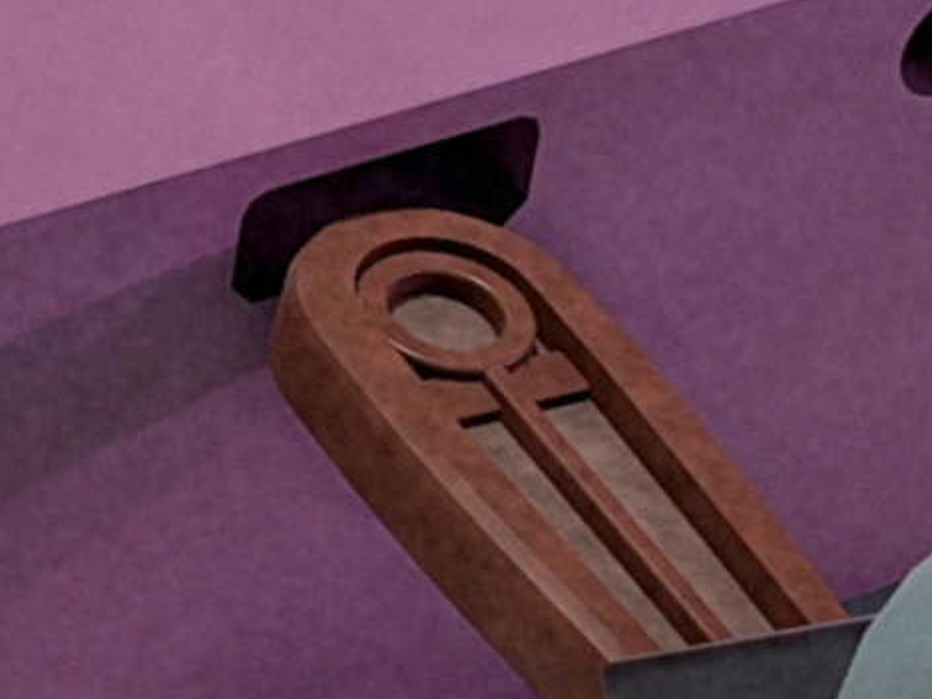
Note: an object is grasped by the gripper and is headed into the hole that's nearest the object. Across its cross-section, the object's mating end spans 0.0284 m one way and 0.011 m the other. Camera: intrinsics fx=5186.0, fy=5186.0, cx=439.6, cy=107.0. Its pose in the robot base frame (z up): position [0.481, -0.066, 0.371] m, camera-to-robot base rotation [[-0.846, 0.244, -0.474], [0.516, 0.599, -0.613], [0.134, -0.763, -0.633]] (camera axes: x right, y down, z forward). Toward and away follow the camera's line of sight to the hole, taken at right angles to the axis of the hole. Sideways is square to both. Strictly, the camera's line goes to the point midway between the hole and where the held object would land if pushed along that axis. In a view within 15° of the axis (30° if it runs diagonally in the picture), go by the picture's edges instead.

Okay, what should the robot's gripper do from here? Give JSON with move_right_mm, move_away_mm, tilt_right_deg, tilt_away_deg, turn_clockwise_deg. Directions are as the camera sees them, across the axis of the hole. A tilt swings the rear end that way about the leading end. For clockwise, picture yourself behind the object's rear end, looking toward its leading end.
{"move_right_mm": 4.4, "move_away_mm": -0.7, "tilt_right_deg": 0, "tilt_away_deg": 0, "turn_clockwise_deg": -7}
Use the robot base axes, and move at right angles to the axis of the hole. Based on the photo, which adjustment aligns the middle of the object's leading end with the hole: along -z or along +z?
+z
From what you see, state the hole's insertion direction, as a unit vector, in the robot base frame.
[0.00, -1.00, 0.00]
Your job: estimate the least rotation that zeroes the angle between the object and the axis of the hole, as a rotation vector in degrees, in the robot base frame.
[0, 0, 0]
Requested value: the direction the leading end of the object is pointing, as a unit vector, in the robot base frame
[0.01, -1.00, 0.00]
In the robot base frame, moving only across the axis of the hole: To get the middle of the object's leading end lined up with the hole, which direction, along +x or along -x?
-x
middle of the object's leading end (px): (352, 246)
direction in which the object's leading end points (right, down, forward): [-0.52, -0.59, 0.61]
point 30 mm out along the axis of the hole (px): (569, 427)
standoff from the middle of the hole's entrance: 0 mm
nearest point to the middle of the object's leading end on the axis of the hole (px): (388, 211)
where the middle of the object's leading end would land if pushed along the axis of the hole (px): (351, 245)
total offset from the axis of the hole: 4 mm
